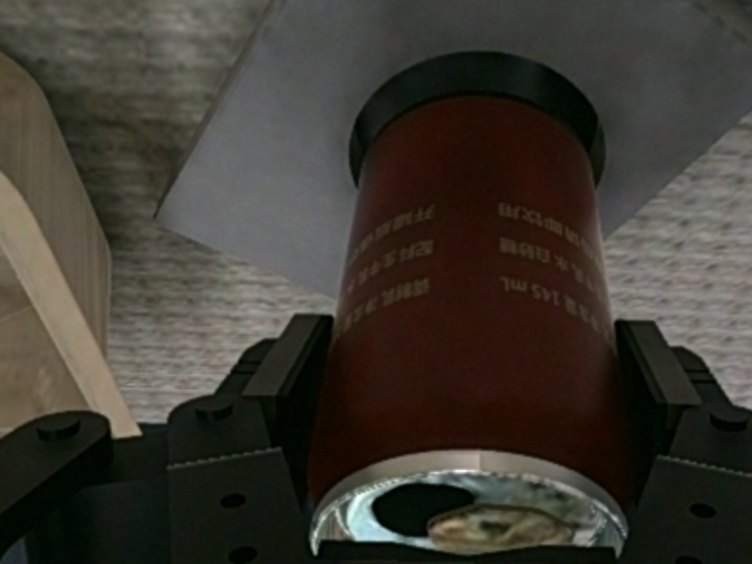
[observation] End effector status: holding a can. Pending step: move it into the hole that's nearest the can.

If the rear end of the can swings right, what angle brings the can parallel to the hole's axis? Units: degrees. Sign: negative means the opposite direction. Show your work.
Leading end at x=476, y=185
50 mm back along its center line: x=473, y=358
If it were straight, that would be at x=480, y=361
The difference has a component of 7.0 px left
At about 5.42 px/mm, that's 7.0 / 5.42 = 1.3 mm
Its rear end leans asin(1.3 / 50) = 1° that way, so its leading end points right
Answer: 1
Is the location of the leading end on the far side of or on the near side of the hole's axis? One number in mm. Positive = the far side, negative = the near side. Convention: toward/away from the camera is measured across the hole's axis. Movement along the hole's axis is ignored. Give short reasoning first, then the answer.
Leading end at x=476, y=185, hole at x=477, y=163
Gap along the axis ≈ 1.2 mm
Pushed straight in, it lands at x=476, y=182
Its miss has a component of 19.2 px to the far side
Scale that way ≈ 3.41 px/mm
Offset = 19.2 / 3.41 = 5.6 mm
Answer: 5.6
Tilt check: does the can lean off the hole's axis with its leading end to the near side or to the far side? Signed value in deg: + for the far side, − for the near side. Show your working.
If it were straight, the can would be seen about 41° from end-on
It's seen about 40° from end-on
Its rear end leans 41 - 40 = 1° to the near side, so its leading end points to the far side
Answer: 1
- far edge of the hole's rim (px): x=478, y=253
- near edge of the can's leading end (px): x=474, y=87
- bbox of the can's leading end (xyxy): [361, 88, 592, 266]
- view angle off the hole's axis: 39°
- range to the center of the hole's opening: 18.6 cm
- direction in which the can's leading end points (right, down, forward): [0.02, -0.69, 0.72]
